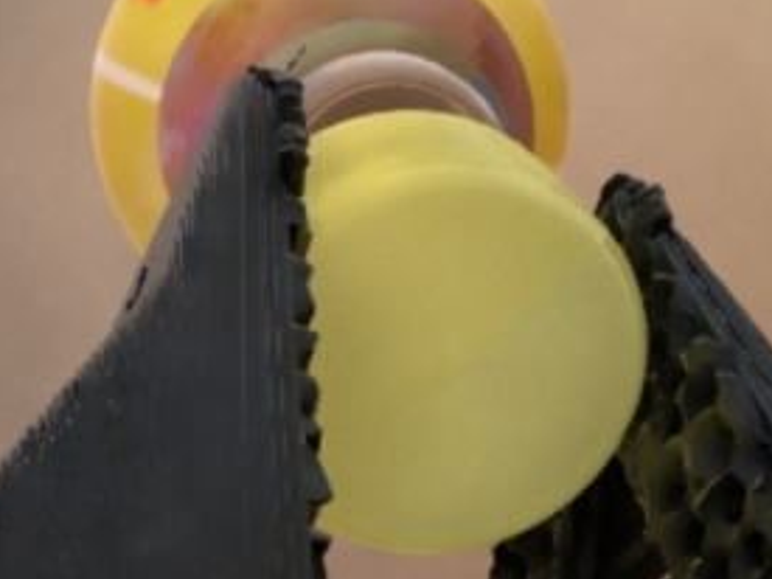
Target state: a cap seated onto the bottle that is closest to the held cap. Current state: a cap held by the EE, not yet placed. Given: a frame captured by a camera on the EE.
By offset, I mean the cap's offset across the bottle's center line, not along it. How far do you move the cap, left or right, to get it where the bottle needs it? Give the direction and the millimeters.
4.3 mm right
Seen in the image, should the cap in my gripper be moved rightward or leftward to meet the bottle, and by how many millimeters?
Rightward, 4.3 mm
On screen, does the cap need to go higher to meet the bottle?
Yes
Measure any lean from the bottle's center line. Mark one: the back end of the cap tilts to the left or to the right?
right
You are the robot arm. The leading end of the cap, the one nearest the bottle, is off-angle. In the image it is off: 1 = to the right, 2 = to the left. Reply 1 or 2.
2
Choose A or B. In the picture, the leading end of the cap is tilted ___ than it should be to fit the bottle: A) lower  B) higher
B
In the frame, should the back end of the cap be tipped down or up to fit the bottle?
up
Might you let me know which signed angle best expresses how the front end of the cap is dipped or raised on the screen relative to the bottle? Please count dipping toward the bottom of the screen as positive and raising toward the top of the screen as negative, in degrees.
-4°
